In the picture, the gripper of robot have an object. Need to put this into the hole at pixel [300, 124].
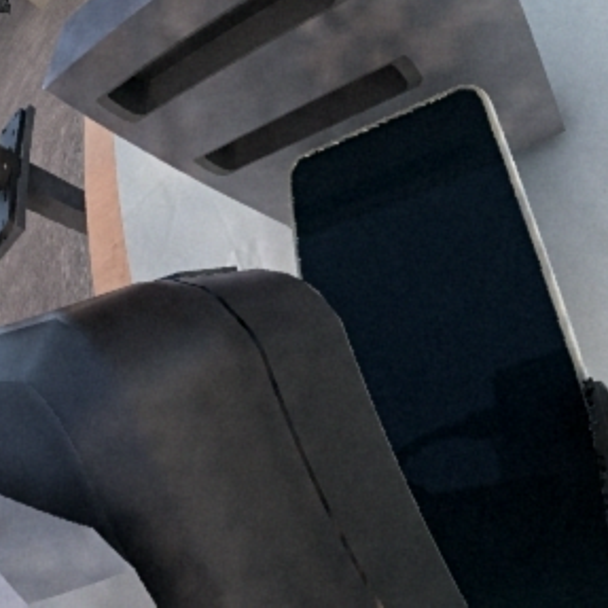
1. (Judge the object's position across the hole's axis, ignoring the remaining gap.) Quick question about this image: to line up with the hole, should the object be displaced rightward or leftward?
It should be displaced leftward.

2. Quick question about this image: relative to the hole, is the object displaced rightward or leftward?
It's displaced rightward.

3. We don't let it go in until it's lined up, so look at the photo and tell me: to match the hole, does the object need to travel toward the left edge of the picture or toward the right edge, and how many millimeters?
Toward the left edge, 28.8 mm
